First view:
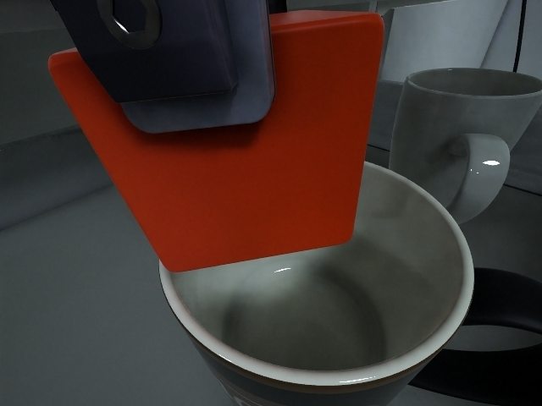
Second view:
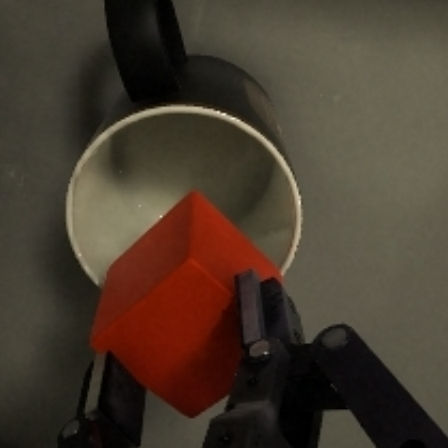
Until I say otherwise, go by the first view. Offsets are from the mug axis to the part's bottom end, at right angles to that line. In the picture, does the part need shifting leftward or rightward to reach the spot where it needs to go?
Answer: It needs shifting rightward.
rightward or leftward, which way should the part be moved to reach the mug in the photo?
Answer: rightward
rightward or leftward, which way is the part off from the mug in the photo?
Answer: leftward
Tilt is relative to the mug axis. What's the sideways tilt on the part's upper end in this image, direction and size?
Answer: Left, 2.3°
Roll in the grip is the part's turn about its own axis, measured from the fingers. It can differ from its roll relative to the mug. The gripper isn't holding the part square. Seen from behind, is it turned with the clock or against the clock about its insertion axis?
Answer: It's turned against the clock.
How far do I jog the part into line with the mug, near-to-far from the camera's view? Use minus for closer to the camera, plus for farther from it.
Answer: -6.3 mm
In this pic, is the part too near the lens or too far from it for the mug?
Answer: Too far
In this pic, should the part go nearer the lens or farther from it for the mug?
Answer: Nearer
